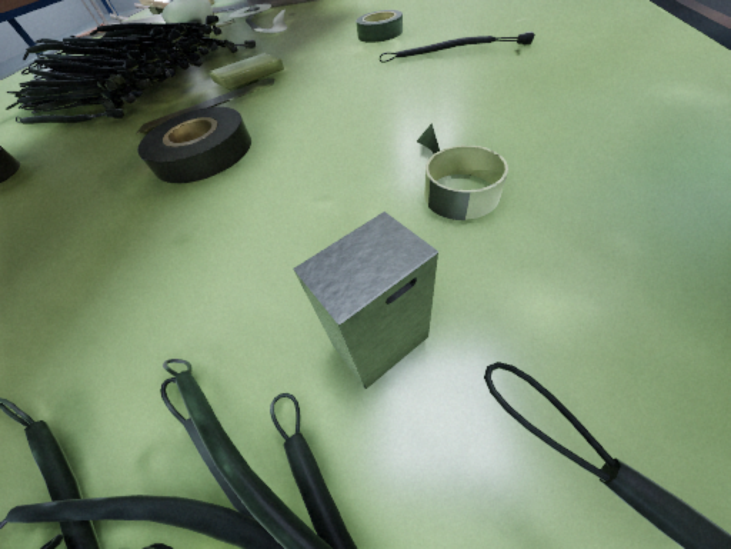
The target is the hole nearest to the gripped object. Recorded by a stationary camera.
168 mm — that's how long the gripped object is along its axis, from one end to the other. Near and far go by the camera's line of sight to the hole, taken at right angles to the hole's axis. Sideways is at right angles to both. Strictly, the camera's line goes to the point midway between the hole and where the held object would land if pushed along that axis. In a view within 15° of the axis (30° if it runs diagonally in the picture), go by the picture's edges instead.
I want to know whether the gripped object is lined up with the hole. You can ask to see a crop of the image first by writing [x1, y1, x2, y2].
[370, 189, 730, 549]
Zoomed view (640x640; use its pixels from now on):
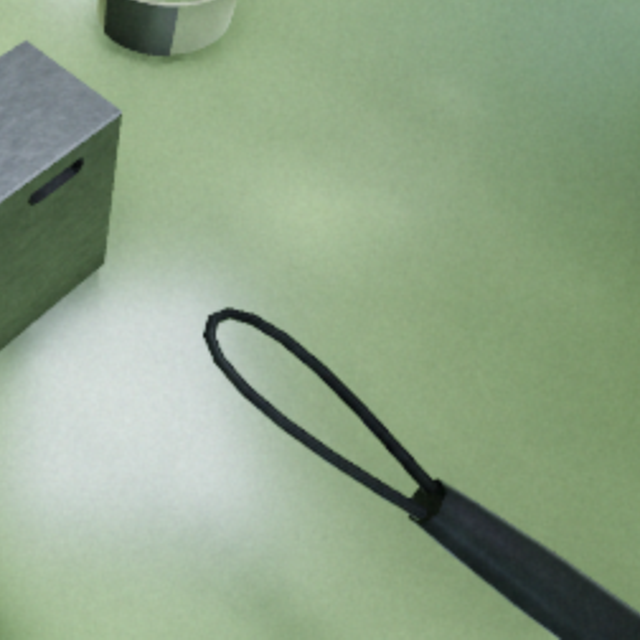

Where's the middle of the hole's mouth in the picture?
[56, 182]

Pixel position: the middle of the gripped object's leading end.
[207, 315]

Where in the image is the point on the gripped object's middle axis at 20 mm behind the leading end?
[372, 452]

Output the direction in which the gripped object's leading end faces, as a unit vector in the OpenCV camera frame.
[-0.70, -0.59, 0.40]

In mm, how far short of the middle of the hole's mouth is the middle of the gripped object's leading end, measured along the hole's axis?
28.4 mm

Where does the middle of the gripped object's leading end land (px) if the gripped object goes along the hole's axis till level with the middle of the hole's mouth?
[51, 171]

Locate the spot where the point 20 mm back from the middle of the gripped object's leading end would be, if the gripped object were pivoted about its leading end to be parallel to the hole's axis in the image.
[373, 467]

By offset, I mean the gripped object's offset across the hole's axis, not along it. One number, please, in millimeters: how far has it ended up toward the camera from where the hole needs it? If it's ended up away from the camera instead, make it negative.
+4.0 mm

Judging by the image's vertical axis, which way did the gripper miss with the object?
Up

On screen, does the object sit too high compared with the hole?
Yes

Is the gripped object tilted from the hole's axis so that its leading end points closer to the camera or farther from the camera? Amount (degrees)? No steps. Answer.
9° closer

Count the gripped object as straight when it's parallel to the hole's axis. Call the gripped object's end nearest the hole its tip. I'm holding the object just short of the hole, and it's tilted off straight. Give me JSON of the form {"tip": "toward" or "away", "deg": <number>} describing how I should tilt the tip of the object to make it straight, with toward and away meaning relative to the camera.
{"tip": "away", "deg": 9}
